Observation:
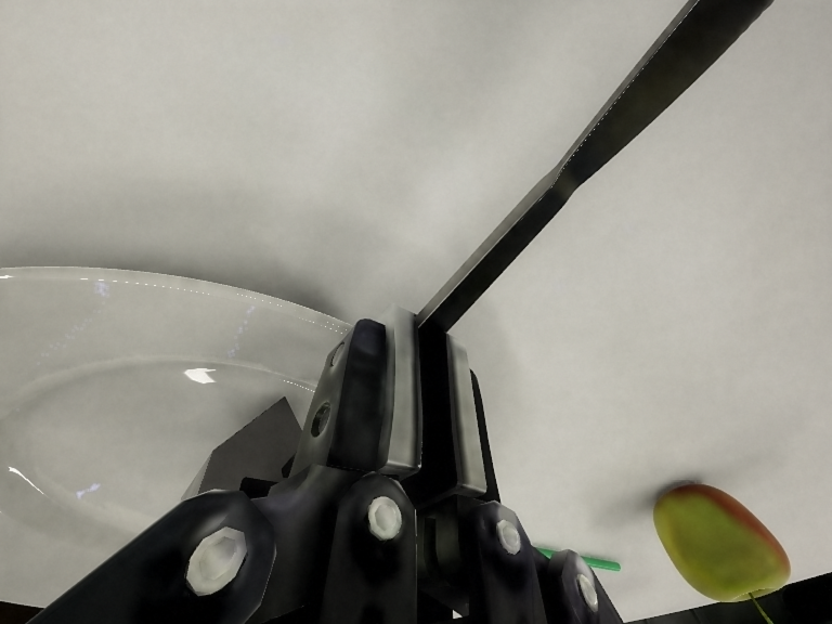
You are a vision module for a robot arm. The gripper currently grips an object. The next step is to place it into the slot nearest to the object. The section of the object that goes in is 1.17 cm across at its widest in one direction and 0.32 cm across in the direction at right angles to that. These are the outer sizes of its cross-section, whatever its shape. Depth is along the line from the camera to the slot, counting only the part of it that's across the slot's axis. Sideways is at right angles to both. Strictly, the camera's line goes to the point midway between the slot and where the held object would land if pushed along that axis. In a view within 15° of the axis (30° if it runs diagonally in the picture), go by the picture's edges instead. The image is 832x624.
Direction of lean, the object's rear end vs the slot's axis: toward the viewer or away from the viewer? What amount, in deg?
1° toward

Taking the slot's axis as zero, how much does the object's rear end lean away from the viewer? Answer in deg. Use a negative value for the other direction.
-1

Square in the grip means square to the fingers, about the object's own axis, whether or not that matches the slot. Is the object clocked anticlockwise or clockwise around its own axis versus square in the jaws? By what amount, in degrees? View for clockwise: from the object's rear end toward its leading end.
24° anticlockwise

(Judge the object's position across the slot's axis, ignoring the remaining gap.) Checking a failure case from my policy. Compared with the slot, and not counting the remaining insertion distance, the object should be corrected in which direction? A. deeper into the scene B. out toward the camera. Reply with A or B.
B

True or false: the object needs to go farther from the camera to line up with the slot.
False

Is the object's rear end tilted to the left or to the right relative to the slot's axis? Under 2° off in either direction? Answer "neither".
neither

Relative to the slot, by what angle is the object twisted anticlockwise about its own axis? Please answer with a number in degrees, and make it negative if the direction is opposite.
22

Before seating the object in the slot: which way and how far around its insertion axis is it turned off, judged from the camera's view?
counterclockwise 22°

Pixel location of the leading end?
(296, 470)

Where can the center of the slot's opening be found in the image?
(266, 493)

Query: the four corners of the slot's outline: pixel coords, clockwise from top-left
(242, 476), (293, 484), (289, 510), (235, 503)

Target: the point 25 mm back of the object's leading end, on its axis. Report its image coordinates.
(332, 431)

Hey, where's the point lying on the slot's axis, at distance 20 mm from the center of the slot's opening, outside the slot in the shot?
(294, 461)

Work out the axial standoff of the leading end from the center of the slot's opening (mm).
4

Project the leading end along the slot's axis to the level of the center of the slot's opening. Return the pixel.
(291, 477)

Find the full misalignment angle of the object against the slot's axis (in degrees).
1
